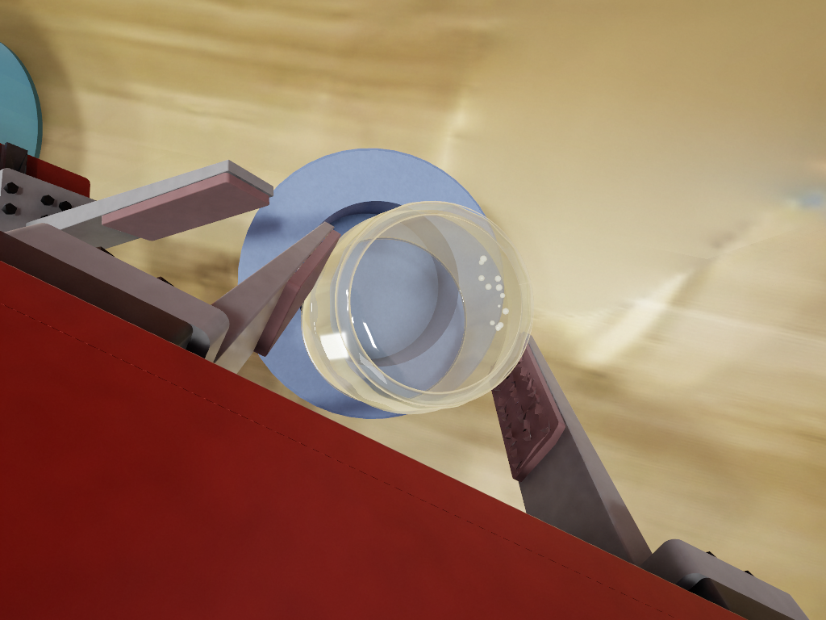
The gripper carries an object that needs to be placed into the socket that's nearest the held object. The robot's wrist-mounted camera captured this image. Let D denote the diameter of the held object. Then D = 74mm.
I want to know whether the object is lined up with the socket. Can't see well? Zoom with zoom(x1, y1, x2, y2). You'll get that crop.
zoom(190, 150, 590, 550)
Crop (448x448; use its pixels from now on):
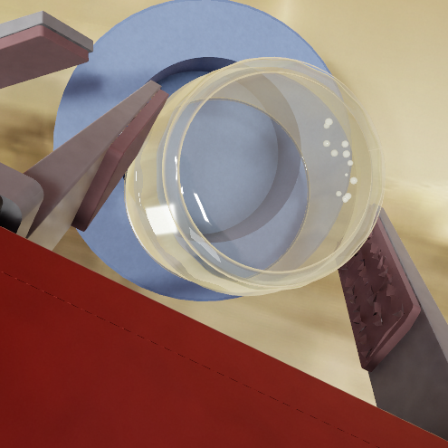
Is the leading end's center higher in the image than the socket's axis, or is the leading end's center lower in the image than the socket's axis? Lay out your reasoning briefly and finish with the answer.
Leading end at [220, 189], socket at [214, 150]
Gap along the axis ≈ 10.1 mm
Pushed straight in, it lands at [215, 189]
Its miss has a component of 39.2 px toward the bottom of the picture
Scale that way ≈ 2.43 px/mm
Offset = 39.2 / 2.43 = 16.1 mm
So: lower
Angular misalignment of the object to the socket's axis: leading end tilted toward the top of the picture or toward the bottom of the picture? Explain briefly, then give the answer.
Leading end at [220, 189]
50 mm back along its center line: [249, 180]
If it were straight, that would be at [255, 194]
The difference has a component of 14.2 px toward the top of the picture
At about 3.29 px/mm, that's 14.2 / 3.29 = 4.3 mm
Its tail end leans asin(4.3 / 50) = 5° that way, so its leading end points toward the bottom of the picture
So: down
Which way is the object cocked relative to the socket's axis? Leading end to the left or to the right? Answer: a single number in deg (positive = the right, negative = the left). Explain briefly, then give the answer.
Leading end at [220, 189]
50 mm back along its center line: [249, 180]
If it were straight, that would be at [255, 194]
The difference has a component of 5.8 px to the left
At about 3.17 px/mm, that's 5.8 / 3.17 = 1.8 mm
Its tail end leans asin(1.8 / 50) = 2° that way, so its leading end points to the right
So: 2
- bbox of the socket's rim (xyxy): [119, 57, 300, 242]
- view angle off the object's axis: 10 deg
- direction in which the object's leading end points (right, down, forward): [-0.23, 0.08, 0.97]
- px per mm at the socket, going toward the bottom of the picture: 2.4
